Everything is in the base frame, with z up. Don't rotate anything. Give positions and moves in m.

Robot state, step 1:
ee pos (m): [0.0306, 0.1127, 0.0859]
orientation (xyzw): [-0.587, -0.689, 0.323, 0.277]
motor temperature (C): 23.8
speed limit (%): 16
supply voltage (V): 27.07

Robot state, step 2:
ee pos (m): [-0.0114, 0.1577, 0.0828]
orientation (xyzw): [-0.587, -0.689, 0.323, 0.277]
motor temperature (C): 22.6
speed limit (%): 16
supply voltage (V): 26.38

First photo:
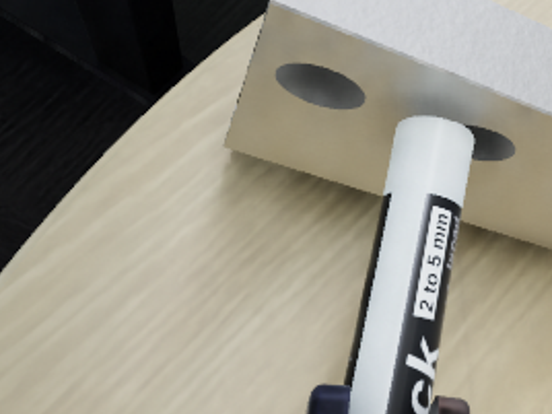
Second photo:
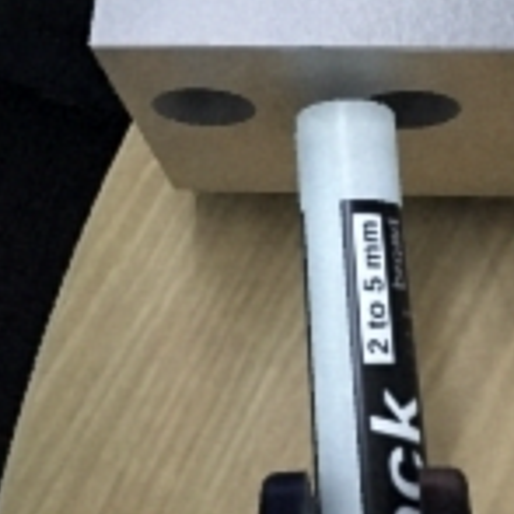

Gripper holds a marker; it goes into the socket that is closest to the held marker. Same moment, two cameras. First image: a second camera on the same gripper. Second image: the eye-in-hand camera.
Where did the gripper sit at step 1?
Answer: [0.0306, 0.1127, 0.0859]

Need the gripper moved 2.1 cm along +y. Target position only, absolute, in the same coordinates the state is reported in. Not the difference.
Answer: [-0.0114, 0.1787, 0.0828]
